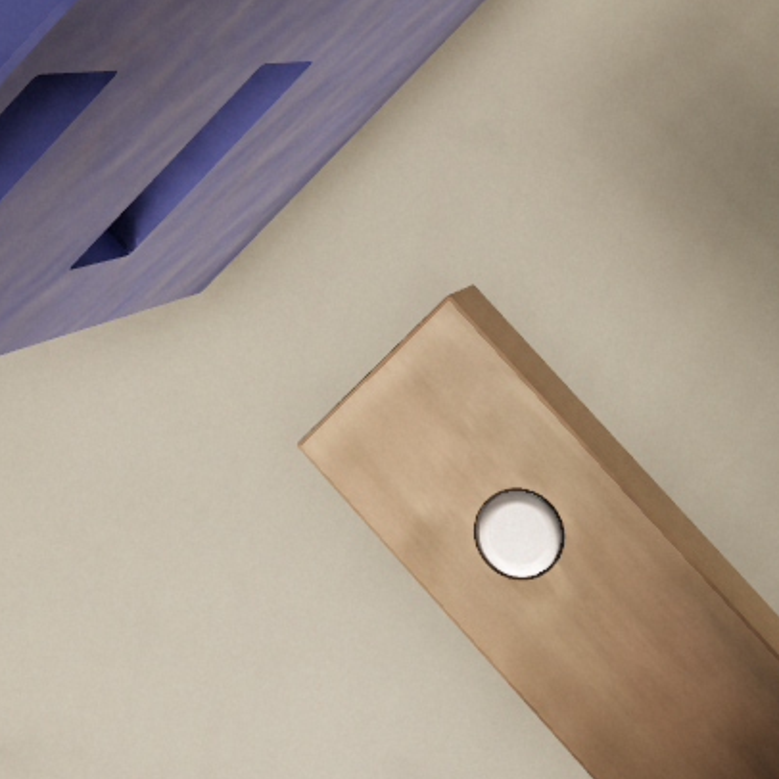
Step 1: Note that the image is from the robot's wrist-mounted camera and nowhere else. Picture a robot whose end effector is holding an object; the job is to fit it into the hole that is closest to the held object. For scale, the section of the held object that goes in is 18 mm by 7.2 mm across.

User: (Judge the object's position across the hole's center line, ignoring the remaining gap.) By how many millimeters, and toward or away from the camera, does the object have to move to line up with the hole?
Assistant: 1.9 mm away from the camera.

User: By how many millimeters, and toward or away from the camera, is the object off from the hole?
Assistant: 1.9 mm toward the camera.
